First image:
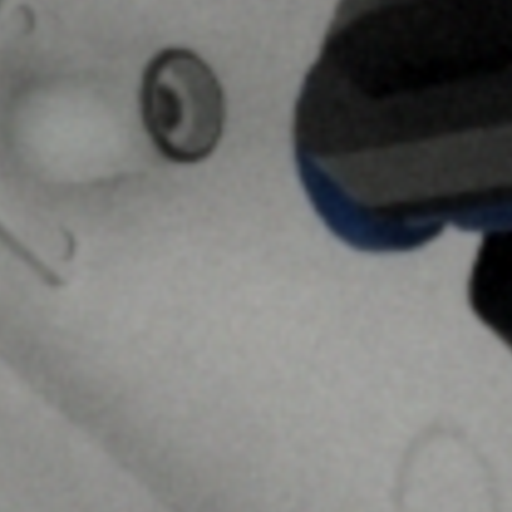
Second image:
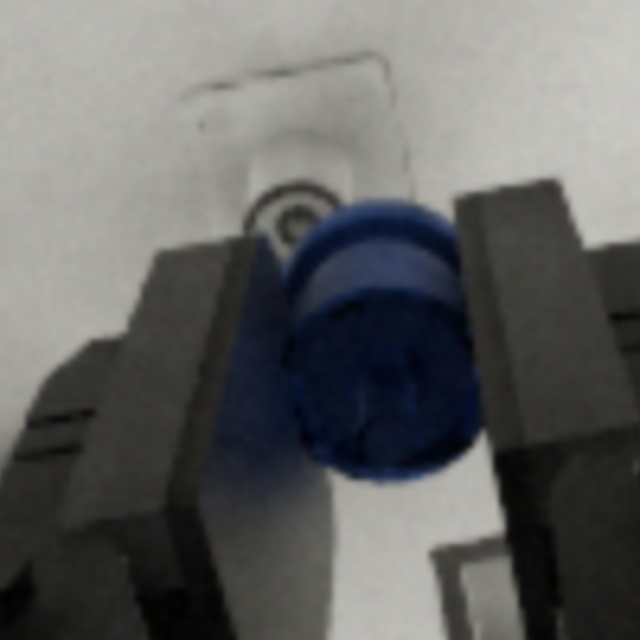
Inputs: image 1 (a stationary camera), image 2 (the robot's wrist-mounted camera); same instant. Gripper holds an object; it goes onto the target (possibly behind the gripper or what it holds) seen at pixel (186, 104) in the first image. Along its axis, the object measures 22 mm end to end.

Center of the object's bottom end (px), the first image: (361, 148)
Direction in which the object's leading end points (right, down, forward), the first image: [-0.63, 0.22, 0.75]
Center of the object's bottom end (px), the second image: (384, 295)
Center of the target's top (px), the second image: (298, 236)
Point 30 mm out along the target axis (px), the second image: (289, 405)
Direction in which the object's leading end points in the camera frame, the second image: [-0.03, -0.46, 0.89]
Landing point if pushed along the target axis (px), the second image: (379, 236)
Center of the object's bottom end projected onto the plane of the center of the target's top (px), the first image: (231, 168)
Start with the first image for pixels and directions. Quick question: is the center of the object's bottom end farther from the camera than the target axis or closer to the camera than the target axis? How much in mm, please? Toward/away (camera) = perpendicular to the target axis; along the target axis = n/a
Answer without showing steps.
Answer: 3.4 mm farther
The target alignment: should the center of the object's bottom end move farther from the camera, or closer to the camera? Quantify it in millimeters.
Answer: 3.4 mm closer
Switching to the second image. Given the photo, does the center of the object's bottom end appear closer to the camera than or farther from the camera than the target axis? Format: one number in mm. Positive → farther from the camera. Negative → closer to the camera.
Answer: 0.1
